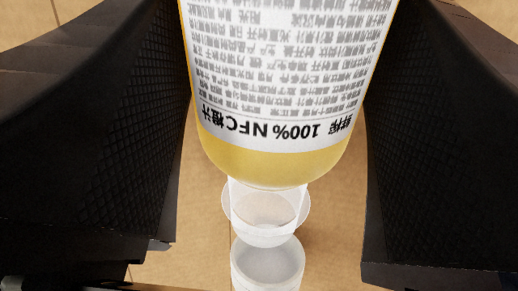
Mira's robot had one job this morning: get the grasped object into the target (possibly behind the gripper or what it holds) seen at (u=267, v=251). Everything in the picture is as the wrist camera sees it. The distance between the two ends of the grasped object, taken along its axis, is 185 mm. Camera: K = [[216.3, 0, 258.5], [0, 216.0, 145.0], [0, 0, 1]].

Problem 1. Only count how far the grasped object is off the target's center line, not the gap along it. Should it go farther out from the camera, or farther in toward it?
Farther in toward the camera, 5.8 mm.
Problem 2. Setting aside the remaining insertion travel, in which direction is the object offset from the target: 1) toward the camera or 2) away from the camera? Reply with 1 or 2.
2
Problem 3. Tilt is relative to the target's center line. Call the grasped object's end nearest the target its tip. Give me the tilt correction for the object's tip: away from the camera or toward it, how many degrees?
Toward the camera, 14°
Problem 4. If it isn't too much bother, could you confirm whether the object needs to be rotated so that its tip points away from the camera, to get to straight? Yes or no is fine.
No
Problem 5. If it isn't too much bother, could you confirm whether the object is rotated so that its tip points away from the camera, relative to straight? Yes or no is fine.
Yes
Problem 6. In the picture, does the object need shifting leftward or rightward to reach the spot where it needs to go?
It needs shifting rightward.
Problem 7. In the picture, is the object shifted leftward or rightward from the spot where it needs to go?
It's shifted leftward.
